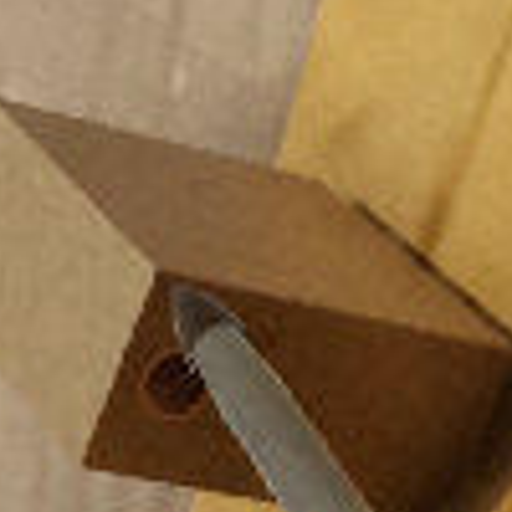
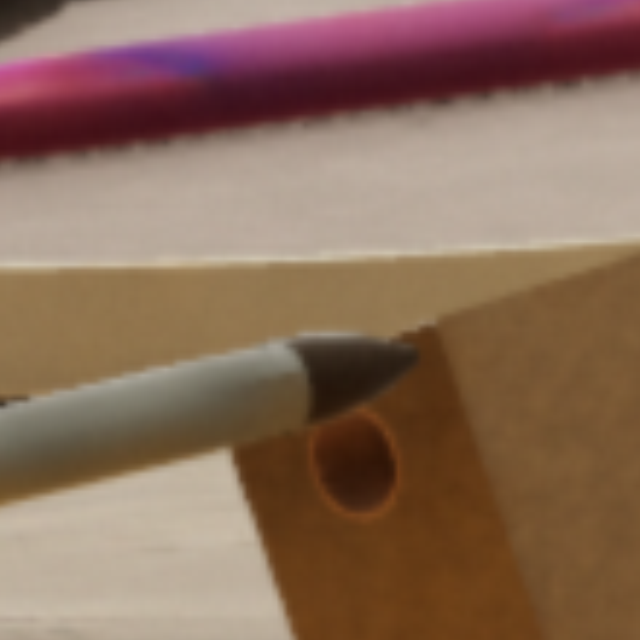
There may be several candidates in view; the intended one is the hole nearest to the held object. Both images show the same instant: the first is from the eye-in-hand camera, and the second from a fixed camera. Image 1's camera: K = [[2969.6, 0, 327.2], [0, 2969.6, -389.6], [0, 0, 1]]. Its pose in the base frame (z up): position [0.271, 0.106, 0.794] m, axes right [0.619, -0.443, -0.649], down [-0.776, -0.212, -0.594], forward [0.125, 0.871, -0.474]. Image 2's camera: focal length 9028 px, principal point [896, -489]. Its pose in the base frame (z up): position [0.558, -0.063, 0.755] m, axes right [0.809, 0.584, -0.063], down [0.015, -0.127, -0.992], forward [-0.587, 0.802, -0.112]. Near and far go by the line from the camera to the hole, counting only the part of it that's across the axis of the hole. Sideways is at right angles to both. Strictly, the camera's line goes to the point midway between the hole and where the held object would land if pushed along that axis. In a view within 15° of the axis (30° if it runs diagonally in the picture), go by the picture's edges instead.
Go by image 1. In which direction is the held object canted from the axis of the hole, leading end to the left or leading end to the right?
Right
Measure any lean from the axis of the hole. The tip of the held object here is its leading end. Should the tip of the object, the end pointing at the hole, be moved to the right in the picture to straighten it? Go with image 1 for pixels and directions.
No
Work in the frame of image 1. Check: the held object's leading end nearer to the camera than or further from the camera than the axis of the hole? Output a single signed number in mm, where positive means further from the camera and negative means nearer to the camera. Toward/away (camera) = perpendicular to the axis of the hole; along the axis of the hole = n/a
-7.8
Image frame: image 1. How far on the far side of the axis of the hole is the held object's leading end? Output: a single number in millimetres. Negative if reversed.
-7.8
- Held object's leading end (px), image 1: [179, 291]
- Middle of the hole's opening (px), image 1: [177, 383]
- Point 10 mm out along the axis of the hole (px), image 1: [228, 439]
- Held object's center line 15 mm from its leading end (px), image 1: [243, 386]
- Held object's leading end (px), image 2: [411, 355]
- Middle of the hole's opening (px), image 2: [354, 462]
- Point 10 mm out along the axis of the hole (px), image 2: [237, 501]
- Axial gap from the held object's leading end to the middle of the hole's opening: 2.2 mm
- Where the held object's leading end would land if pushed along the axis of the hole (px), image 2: [436, 347]
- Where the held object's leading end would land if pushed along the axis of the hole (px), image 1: [169, 279]
